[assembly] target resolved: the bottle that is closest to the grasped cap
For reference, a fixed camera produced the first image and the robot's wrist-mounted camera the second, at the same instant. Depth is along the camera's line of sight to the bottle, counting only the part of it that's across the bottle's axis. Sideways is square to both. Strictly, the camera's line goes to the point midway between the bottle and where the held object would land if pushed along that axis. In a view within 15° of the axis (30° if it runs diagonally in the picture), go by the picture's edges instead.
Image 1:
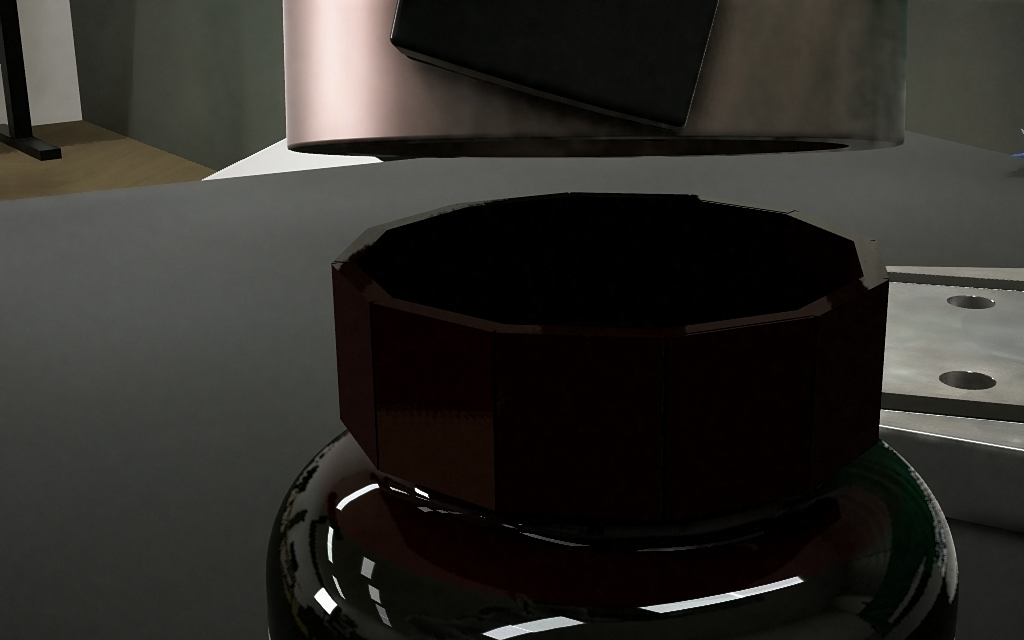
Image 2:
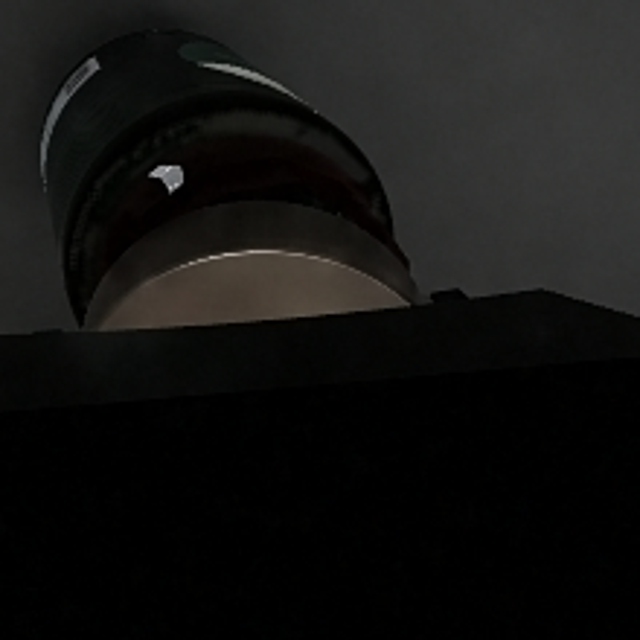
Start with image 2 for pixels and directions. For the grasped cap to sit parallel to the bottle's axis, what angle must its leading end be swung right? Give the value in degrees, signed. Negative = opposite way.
-12.3

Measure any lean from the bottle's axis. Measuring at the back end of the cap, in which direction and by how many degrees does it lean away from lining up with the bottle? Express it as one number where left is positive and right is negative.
+12.3°

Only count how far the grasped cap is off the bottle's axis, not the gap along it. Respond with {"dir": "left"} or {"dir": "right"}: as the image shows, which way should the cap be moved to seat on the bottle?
{"dir": "right"}

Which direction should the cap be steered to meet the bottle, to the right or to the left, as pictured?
It should be steered to the right.
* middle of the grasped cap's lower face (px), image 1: x=591, y=149
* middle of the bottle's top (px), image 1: x=608, y=250
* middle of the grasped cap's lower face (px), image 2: x=257, y=361
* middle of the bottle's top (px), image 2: x=276, y=322
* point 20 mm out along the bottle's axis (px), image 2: x=314, y=378
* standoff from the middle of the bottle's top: 8 mm
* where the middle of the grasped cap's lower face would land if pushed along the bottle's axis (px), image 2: x=244, y=339
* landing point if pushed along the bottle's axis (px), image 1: x=591, y=234
